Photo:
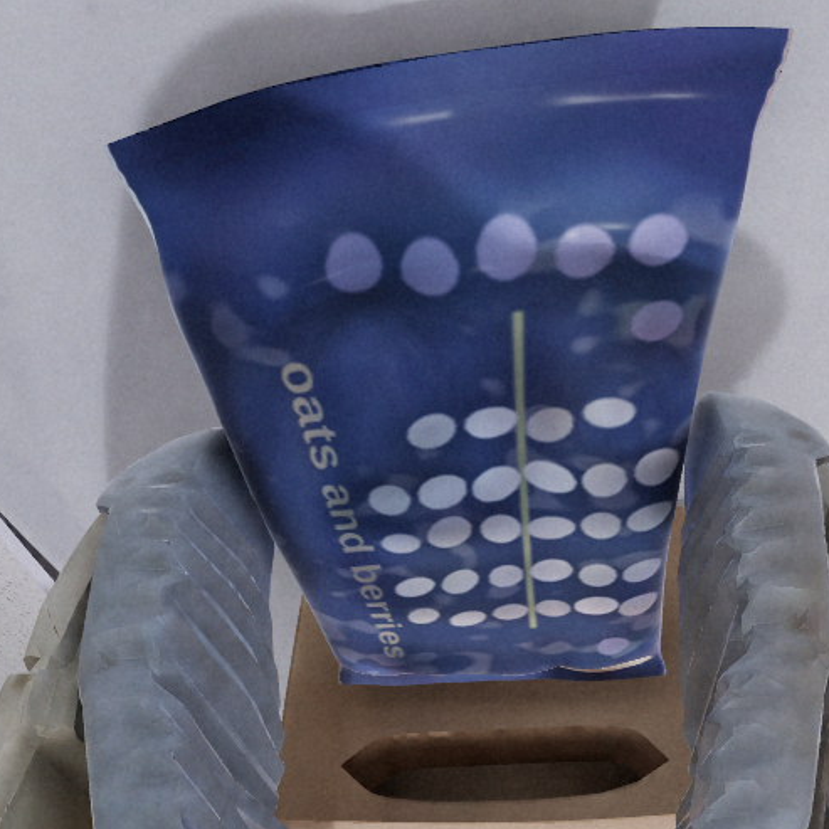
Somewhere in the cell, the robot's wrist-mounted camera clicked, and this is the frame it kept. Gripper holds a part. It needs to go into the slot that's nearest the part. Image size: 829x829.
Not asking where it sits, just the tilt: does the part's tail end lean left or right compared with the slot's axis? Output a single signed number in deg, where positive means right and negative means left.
-1
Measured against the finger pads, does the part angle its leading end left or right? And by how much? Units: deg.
0 degrees
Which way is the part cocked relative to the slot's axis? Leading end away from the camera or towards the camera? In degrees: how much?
0 degrees
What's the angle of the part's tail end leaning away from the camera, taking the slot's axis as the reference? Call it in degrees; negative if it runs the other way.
0
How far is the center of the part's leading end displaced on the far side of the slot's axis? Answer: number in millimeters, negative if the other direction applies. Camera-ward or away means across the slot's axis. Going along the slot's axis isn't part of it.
15
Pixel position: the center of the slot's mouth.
[503, 764]
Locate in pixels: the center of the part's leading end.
[500, 682]
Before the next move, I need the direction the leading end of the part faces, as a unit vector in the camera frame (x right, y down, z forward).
[0.05, 0.63, 0.77]
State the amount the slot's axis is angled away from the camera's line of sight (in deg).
20
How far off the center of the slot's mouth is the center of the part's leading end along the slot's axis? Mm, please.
8 mm
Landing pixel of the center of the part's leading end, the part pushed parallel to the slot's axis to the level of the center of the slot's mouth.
[502, 699]
